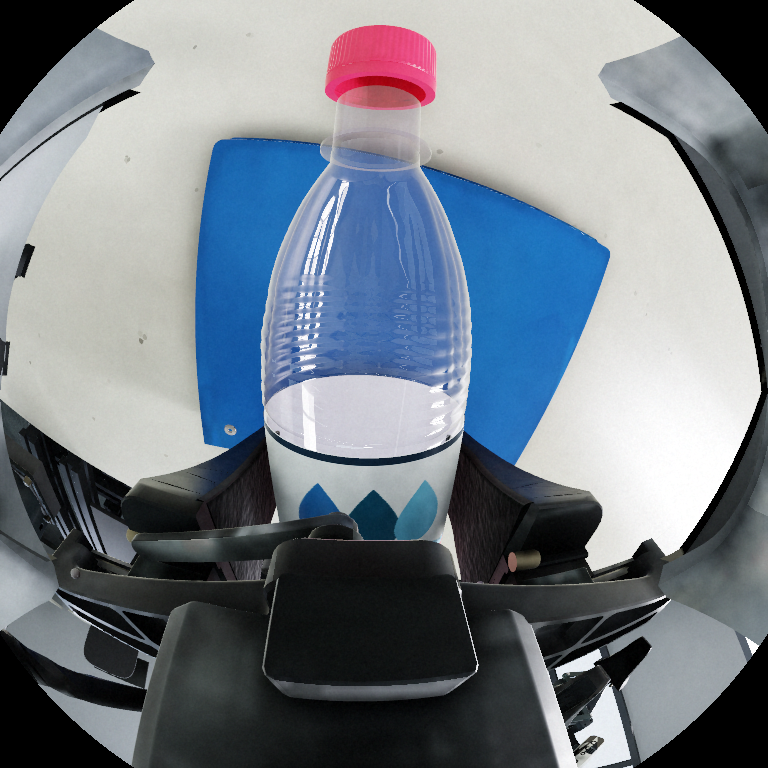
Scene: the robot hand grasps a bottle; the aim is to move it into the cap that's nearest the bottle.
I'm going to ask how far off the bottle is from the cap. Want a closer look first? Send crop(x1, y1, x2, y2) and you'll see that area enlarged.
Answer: crop(240, 0, 640, 400)
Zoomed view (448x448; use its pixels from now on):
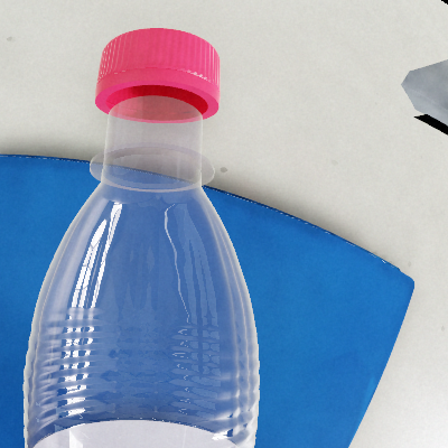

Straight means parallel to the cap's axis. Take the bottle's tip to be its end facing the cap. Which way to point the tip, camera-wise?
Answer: Toward the camera.

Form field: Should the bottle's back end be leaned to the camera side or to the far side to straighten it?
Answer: The back end should be leaned 11° to the far side.

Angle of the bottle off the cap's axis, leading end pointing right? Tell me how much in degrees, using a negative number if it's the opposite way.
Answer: 0

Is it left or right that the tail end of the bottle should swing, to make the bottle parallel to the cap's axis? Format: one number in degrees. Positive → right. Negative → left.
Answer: 0

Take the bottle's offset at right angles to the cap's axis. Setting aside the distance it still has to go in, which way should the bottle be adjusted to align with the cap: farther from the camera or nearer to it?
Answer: Nearer

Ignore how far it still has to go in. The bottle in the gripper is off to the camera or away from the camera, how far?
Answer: Away from the camera, 5 mm.
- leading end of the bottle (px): (155, 119)
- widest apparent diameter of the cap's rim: 103 px
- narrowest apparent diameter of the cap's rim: 36 px
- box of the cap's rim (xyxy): [105, 84, 208, 120]
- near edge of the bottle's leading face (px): (157, 95)
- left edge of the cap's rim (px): (105, 103)
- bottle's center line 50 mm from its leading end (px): (145, 290)
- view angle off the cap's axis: 67 degrees
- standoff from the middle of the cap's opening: 3 mm
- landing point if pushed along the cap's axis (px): (156, 110)
